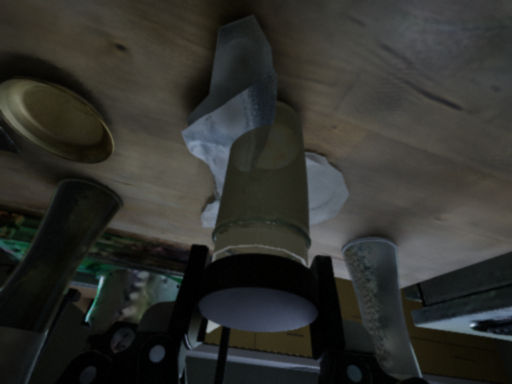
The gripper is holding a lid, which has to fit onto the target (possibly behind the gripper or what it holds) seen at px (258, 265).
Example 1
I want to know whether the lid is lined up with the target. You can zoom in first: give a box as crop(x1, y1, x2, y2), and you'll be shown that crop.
crop(180, 180, 350, 350)
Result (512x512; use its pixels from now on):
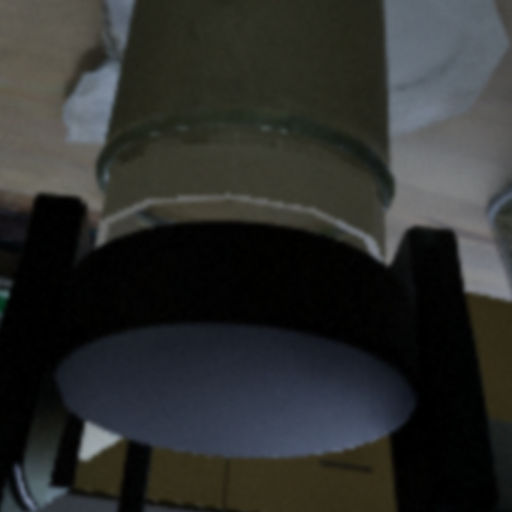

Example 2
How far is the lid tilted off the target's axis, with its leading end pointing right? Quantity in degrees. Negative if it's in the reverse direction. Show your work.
Leading end at [237, 308]
10 mm back along its center line: [233, 377]
If it were straight, that would be at [231, 380]
The difference has a component of 1.6 px right
At about 7.17 px/mm, that's 1.6 / 7.17 = 0.2 mm
Its tail end leans asin(0.2 / 10) = 1° that way, so its leading end points left
Final answer: -1

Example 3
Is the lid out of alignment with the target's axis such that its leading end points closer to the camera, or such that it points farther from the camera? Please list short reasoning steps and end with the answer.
Leading end at [237, 308]
10 mm back along its center line: [233, 377]
If it were straight, that would be at [231, 380]
The difference has a component of 2.5 px closer to the camera
At about 1.75 px/mm, that's 2.5 / 1.75 = 1.4 mm
Its tail end leans asin(1.4 / 10) = 8° that way, so its leading end points farther from the camera
Final answer: Farther

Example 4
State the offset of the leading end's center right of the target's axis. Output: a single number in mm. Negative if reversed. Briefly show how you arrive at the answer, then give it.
Leading end at [237, 308], target at [237, 258]
Gap along the axis ≈ 7.5 mm
Pushed straight on, it lands at [241, 259]
Its miss has a component of 3.7 px right
Scale that way ≈ 6.5 px/mm
Offset = 3.7 / 6.5 = 0.6 mm
Final answer: 0.6

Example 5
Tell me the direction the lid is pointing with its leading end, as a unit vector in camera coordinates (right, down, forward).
[0.06, -0.70, 0.71]
